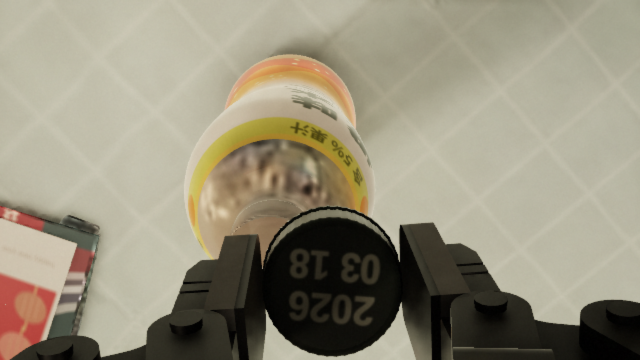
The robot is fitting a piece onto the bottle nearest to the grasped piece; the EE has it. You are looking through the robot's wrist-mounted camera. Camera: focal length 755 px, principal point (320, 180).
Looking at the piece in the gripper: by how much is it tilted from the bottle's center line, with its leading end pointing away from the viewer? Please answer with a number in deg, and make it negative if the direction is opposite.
13
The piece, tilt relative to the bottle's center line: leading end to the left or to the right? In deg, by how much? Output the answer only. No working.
1° right
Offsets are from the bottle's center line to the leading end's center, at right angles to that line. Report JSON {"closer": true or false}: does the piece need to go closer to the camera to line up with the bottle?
{"closer": false}
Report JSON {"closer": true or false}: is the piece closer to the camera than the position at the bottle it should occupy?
{"closer": true}
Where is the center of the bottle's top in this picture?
(271, 259)
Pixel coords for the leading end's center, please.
(331, 273)
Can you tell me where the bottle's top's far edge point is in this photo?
(269, 301)
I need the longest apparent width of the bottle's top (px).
90
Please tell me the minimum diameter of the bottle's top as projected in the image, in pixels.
83
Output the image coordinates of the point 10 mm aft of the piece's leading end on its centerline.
(332, 281)
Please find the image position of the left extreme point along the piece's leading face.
(262, 271)
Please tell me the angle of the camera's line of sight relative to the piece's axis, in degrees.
10
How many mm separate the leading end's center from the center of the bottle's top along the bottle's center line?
38.5 mm
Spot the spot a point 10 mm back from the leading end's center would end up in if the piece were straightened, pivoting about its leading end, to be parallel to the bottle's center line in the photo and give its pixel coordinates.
(332, 292)
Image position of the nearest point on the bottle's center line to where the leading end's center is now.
(262, 324)
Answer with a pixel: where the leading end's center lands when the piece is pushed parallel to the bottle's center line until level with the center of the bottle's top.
(327, 217)
